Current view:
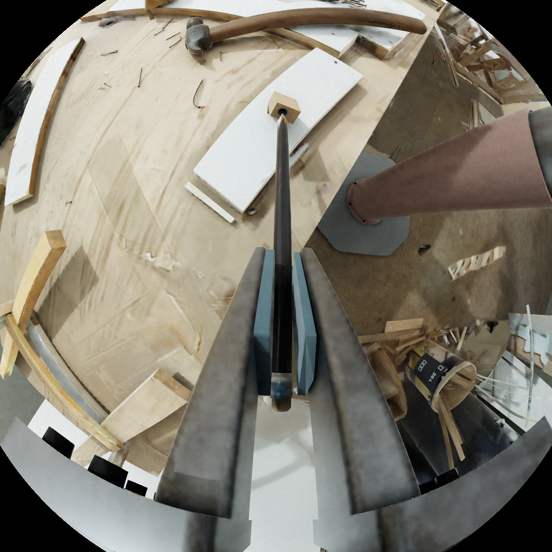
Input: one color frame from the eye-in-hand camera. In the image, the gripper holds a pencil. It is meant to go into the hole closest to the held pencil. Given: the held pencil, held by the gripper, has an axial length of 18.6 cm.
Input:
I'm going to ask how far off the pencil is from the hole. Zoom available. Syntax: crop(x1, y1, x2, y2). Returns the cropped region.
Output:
crop(230, 80, 330, 180)
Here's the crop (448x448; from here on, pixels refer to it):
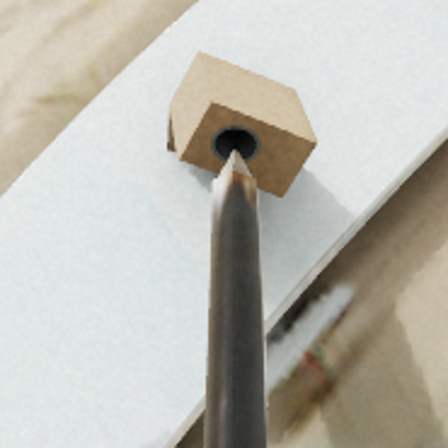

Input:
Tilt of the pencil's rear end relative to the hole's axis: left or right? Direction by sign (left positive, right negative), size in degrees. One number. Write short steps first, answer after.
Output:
Leading end at (235, 151)
50 mm back along its center line: (235, 300)
If it were straight, that would be at (273, 300)
The difference has a component of 36.8 px left
At about 7.34 px/mm, that's 36.8 / 7.34 = 5.0 mm
Its rear end leans asin(5.0 / 50) = 6° that way, so its leading end points right
Answer: 6

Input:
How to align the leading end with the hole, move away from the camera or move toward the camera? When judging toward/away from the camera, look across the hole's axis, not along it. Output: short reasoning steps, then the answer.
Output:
Leading end at (235, 151), hole at (235, 144)
Gap along the axis ≈ 1.1 mm
Pushed straight in, it lands at (234, 149)
Its miss has a component of 3.9 px away from the camera
Scale that way ≈ 4.81 px/mm
Offset = 3.9 / 4.81 = 0.8 mm
Answer: toward
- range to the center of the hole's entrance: 18.8 cm
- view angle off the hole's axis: 26°
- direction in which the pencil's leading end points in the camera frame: [0.02, -0.92, 0.39]
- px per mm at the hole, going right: 5.8
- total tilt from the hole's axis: 6°
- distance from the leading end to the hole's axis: 0.9 mm
